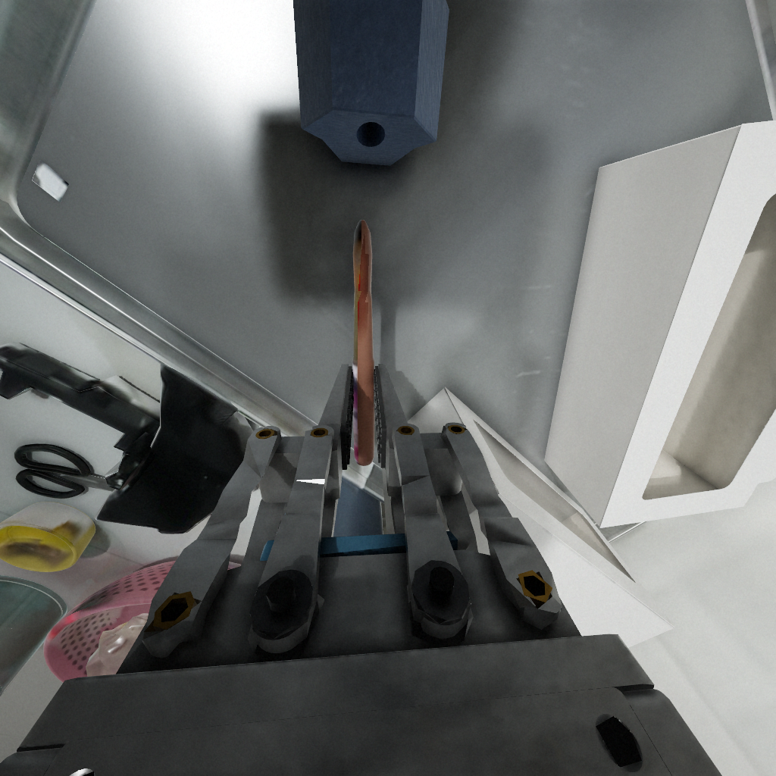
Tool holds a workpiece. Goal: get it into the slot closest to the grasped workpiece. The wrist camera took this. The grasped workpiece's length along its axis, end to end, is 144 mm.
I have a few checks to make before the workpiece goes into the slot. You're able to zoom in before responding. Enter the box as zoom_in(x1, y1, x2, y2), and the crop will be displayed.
zoom_in(170, 40, 600, 470)
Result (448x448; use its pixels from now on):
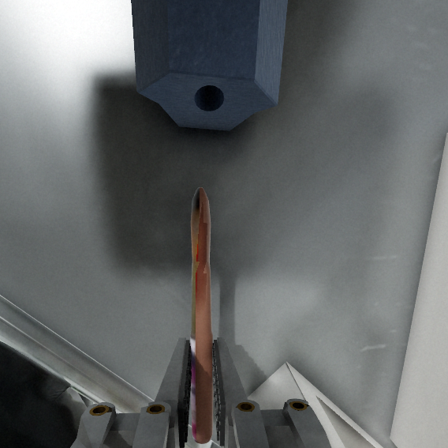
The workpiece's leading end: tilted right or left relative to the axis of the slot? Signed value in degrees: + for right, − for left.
-1
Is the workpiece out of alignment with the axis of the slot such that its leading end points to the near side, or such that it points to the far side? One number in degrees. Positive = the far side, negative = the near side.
4
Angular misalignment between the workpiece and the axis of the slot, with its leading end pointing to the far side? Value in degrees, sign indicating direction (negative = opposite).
4
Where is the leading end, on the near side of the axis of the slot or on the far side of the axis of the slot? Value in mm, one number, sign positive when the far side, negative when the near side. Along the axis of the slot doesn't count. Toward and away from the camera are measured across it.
-2
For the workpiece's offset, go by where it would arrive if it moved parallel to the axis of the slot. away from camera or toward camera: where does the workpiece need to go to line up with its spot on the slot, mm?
away from camera, 2 mm
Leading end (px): (200, 189)
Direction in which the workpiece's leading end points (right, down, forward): [0.02, -0.92, -0.40]
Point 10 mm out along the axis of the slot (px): (208, 128)
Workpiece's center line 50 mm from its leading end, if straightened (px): (199, 293)
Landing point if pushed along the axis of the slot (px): (200, 97)
